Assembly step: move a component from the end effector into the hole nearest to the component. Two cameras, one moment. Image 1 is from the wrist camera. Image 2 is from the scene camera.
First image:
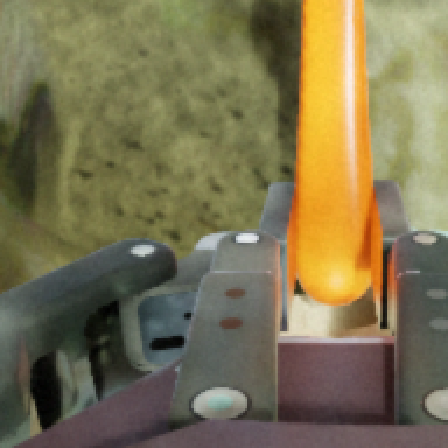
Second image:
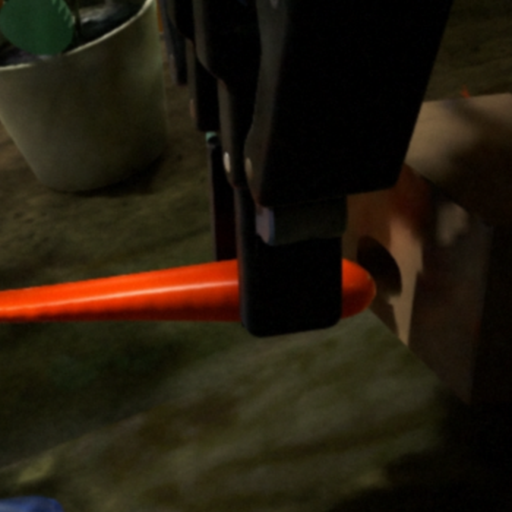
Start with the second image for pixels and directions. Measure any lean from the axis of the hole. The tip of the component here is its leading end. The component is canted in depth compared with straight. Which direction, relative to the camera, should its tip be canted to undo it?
Away from the camera
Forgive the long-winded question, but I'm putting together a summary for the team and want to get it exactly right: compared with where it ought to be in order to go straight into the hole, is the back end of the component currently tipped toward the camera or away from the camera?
Away
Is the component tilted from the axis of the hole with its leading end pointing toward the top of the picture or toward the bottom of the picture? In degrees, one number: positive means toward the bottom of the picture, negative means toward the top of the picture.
+4
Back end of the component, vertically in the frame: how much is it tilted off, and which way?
4°, up
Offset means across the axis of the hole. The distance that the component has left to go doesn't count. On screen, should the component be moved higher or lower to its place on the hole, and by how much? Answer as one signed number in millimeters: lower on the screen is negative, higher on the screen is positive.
+3.5 mm
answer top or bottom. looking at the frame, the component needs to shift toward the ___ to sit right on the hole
top
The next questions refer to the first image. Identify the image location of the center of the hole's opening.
(343, 315)
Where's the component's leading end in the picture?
(336, 303)
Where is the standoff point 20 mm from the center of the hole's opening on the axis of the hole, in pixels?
(333, 248)
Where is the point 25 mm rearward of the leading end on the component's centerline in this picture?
(333, 219)
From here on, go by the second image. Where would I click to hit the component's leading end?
(373, 284)
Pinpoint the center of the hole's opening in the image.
(378, 268)
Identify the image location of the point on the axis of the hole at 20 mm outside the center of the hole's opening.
(299, 279)
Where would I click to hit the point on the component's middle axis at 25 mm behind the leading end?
(270, 290)
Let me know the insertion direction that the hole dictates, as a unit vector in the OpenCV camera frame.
[0.98, -0.11, 0.15]
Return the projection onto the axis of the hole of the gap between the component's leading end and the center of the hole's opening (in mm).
1.9
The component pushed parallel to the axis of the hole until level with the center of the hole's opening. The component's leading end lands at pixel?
(380, 283)
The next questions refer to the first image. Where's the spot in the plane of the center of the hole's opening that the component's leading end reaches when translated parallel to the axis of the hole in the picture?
(337, 309)
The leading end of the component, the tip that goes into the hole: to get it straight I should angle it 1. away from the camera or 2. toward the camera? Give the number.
2
